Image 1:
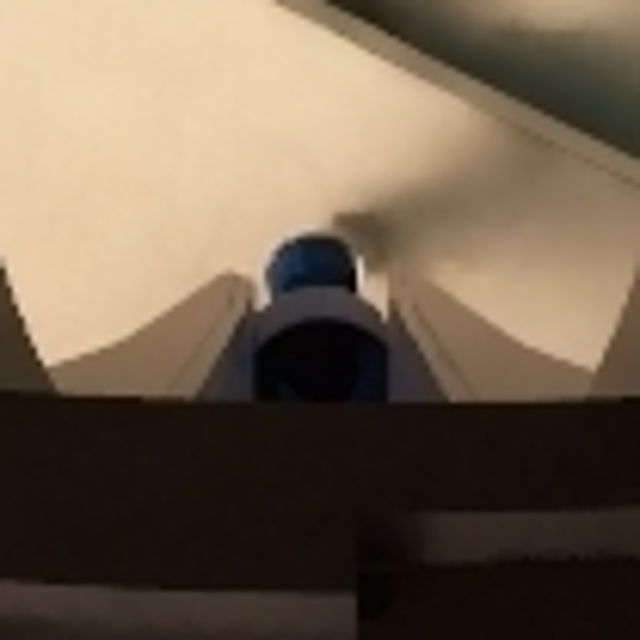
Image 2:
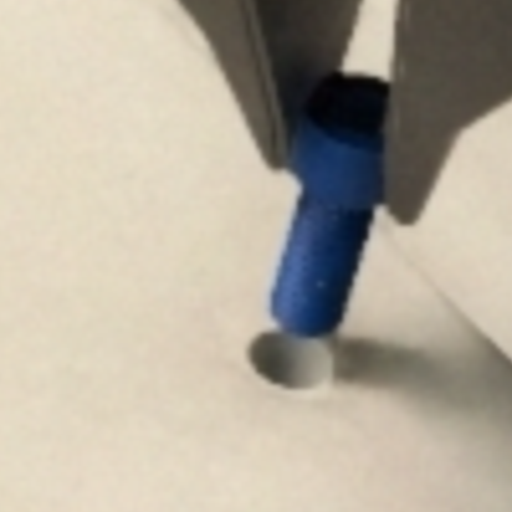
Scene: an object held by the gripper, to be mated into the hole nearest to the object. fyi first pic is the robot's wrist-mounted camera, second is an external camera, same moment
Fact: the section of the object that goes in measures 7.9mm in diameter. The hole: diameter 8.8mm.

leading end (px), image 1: (312,273)
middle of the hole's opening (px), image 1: (314,276)
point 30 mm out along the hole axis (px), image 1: (327,393)
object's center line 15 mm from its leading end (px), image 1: (318,330)
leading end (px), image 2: (305,312)
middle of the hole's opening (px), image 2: (290,358)
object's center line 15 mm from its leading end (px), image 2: (336,206)
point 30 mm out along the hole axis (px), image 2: (355,142)
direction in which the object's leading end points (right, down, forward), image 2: [-0.17, 0.74, 0.66]
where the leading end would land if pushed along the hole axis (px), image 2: (295,346)
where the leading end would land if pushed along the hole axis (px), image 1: (310,257)
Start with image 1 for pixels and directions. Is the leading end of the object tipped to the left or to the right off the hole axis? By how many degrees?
0°
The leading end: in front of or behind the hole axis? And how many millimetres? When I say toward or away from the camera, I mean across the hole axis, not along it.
in front, 2.1 mm
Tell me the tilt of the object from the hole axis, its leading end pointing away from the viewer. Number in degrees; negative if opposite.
-1
